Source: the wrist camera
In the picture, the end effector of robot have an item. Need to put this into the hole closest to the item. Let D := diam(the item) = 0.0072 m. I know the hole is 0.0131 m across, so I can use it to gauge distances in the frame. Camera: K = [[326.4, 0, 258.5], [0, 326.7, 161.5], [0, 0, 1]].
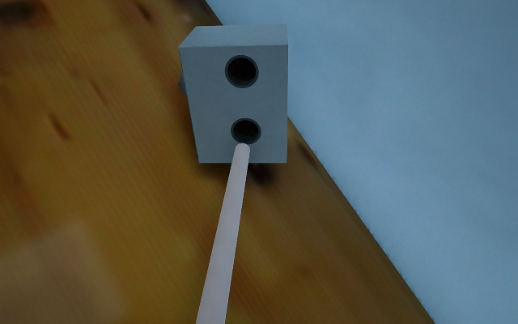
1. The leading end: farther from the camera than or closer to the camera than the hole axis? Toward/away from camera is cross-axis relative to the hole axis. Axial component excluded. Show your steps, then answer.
Leading end at (242, 149), hole at (245, 131)
Gap along the axis ≈ 13.4 mm
Pushed straight in, it lands at (245, 135)
Its miss has a component of 3.6 px farther from the camera
Scale that way ≈ 1.67 px/mm
Offset = 3.6 / 1.67 = 2.2 mm
So: farther
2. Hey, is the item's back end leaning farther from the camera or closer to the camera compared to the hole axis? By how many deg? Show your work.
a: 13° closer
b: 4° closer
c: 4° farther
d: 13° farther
Leading end at (242, 149)
50 mm back along its center line: (229, 218)
If it were straight, that would be at (229, 225)
The difference has a component of 6.2 px closer to the camera
At about 1.97 px/mm, that's 6.2 / 1.97 = 3.1 mm
Its back end leans asin(3.1 / 50) = 4° that way, so its leading end points farther from the camera
So: b
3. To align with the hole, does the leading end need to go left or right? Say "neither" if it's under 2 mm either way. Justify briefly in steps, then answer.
Leading end at (242, 149), hole at (245, 131)
Gap along the axis ≈ 13.4 mm
Pushed straight in, it lands at (245, 135)
Its miss has a component of 0.3 px left
Scale that way ≈ 1.94 px/mm
Offset = 0.3 / 1.94 = 0.2 mm
So: neither
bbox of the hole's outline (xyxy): [233, 120, 258, 142]
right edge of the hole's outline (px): (258, 133)
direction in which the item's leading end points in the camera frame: [0.05, -0.53, 0.85]
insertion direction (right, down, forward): [0.05, -0.58, 0.81]
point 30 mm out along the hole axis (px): (240, 165)
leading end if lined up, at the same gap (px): (243, 145)
